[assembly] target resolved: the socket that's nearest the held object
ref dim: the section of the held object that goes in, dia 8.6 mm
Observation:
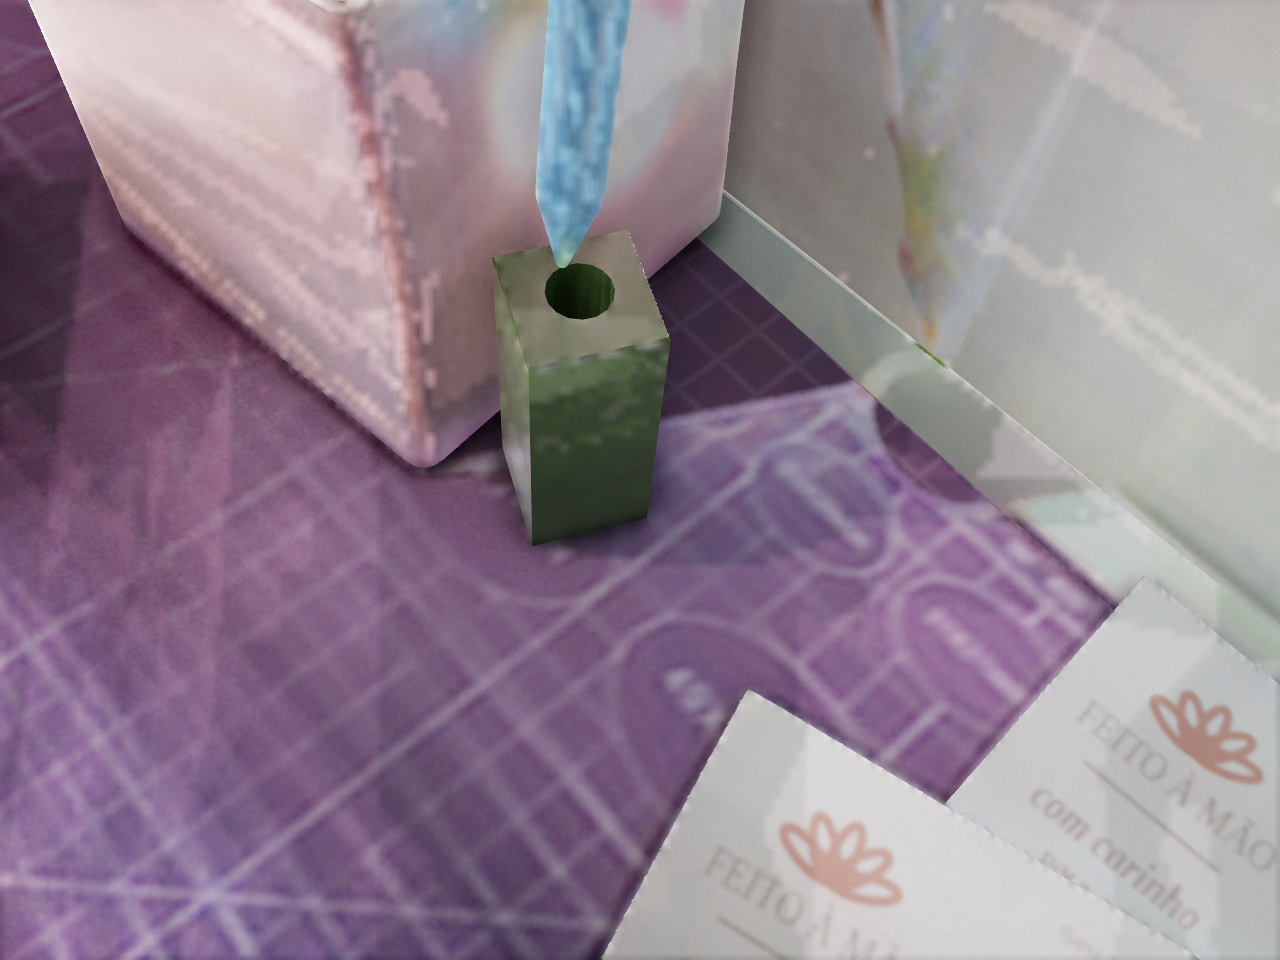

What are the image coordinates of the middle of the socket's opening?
(579, 291)
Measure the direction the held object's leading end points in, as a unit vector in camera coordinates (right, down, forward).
[-0.12, 0.46, 0.88]
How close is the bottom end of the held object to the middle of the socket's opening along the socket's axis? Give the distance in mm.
5 mm
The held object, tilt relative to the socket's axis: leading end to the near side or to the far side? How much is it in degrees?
2° to the far side
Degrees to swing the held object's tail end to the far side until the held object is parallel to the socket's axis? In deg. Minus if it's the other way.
2
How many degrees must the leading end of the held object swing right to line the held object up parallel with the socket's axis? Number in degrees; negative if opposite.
3
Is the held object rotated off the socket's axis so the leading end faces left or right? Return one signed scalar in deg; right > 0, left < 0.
-3
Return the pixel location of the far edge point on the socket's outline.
(580, 263)
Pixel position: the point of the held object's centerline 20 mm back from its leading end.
(572, 164)
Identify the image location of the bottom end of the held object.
(562, 263)
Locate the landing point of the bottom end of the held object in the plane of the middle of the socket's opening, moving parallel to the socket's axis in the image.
(561, 286)
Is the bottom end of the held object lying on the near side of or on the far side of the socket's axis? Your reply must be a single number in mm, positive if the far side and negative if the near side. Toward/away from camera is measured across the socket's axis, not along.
1
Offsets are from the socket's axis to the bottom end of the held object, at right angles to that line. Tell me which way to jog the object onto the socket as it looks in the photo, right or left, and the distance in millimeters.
Right, 3 millimeters
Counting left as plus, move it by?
-3 mm
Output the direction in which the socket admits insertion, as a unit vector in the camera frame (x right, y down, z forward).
[-0.06, 0.50, 0.87]
